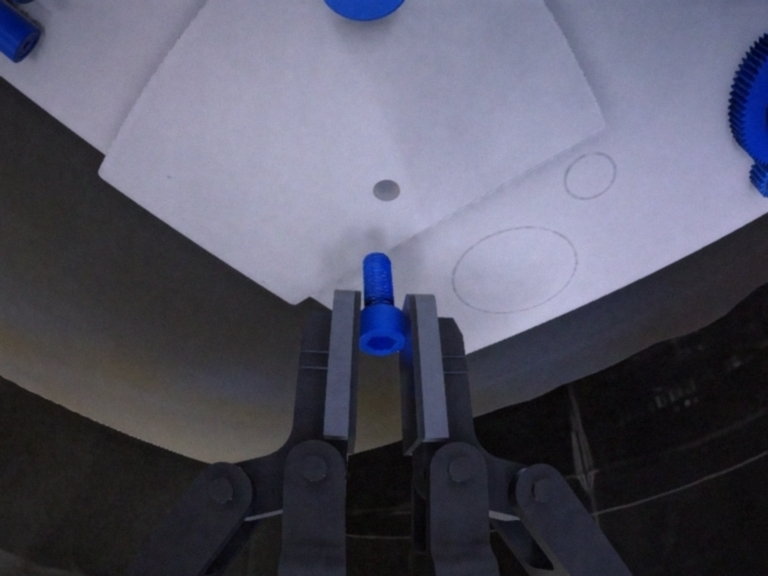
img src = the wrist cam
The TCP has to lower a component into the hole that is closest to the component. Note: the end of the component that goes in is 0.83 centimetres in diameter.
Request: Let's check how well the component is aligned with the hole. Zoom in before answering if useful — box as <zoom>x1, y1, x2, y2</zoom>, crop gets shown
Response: <zoom>260, 130, 470, 340</zoom>
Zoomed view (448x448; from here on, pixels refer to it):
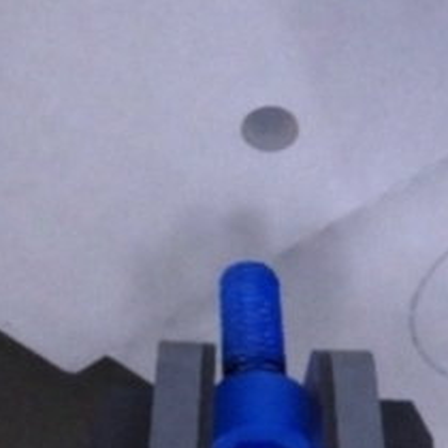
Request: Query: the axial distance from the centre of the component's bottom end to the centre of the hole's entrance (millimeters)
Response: 27.5 mm
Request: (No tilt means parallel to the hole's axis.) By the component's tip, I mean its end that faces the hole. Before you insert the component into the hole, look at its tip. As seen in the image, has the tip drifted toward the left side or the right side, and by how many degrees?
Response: The left side, 4 degrees
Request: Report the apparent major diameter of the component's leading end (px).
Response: 59 px
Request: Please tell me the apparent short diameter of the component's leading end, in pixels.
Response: 39 px
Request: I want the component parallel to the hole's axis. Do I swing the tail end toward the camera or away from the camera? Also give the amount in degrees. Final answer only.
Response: toward, 1 degree
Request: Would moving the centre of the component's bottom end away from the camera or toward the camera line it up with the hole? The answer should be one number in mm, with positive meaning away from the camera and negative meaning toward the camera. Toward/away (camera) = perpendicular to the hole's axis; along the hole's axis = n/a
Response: -5.8
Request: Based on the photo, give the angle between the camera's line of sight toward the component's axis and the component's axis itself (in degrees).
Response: 48 degrees
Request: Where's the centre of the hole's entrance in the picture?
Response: (270, 130)
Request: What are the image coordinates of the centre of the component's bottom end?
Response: (249, 280)
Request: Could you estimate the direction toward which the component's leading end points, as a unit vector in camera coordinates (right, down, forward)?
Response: [-0.06, -0.78, 0.62]
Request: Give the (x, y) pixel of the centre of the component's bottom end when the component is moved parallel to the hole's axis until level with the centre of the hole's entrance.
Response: (252, 158)
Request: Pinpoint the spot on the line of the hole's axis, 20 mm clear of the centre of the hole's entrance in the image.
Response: (270, 214)
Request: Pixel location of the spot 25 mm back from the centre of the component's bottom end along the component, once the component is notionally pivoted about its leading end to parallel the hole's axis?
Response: (246, 431)
